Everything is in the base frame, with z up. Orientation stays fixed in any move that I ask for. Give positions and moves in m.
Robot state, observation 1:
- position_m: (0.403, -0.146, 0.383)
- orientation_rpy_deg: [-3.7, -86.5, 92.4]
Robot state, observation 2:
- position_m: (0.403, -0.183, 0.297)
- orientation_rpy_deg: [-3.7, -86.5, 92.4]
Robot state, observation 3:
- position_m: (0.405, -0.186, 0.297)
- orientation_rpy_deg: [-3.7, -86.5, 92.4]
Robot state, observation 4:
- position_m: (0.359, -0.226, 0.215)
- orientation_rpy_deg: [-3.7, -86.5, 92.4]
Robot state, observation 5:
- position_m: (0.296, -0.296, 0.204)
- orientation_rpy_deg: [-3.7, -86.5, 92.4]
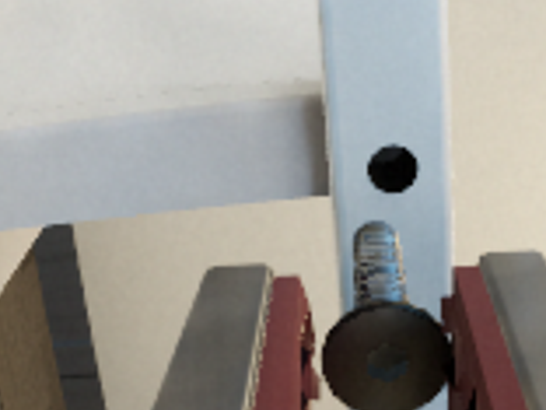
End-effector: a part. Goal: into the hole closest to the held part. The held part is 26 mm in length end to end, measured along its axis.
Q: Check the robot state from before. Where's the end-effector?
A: (0.296, -0.296, 0.204)
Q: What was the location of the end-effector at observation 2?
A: (0.403, -0.183, 0.297)
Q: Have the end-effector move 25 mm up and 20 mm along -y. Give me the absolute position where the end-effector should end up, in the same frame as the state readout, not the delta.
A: (0.296, -0.316, 0.229)
